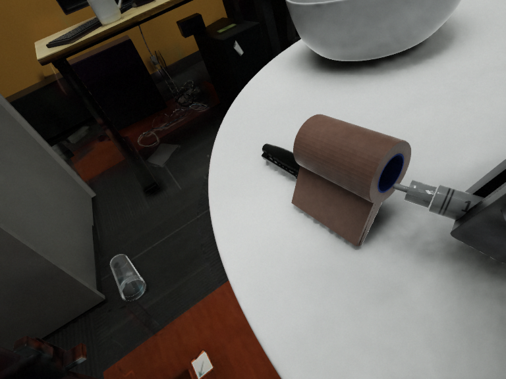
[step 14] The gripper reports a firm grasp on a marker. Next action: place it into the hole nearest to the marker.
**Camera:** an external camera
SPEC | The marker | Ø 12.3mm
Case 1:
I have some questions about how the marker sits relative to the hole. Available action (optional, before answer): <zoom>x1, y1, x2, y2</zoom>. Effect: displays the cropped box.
<zoom>300, 90, 470, 260</zoom>
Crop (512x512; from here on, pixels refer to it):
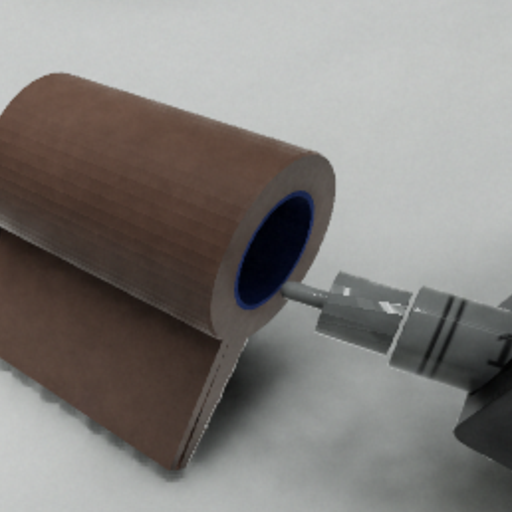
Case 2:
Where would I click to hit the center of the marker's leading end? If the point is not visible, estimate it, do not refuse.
[280, 287]
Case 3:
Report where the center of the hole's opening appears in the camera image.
[275, 251]
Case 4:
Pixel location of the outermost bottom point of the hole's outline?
[246, 304]
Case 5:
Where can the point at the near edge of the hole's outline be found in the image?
[252, 241]
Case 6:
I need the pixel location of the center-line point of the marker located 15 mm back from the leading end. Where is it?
[391, 321]
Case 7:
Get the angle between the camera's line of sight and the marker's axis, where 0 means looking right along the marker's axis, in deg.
83.0
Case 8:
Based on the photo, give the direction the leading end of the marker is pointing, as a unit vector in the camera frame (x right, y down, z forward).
[-0.79, -0.34, 0.52]
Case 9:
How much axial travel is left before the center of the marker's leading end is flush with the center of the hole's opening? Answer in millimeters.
3.9 mm
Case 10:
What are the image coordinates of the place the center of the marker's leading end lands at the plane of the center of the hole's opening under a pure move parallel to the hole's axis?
[256, 276]
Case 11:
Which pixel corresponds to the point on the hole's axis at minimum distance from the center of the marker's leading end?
[299, 262]
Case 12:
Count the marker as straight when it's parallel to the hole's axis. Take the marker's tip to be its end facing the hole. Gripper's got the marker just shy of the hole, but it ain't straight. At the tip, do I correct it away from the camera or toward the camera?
Away
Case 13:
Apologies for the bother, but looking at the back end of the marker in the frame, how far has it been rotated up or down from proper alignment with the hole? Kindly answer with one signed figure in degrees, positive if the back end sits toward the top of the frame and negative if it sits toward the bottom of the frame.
+6.7°
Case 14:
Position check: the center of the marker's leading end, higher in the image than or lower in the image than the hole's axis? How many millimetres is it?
4.5 mm lower
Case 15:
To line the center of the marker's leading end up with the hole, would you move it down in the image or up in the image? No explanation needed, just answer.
up
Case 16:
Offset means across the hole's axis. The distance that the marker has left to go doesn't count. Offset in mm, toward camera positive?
1.6 mm
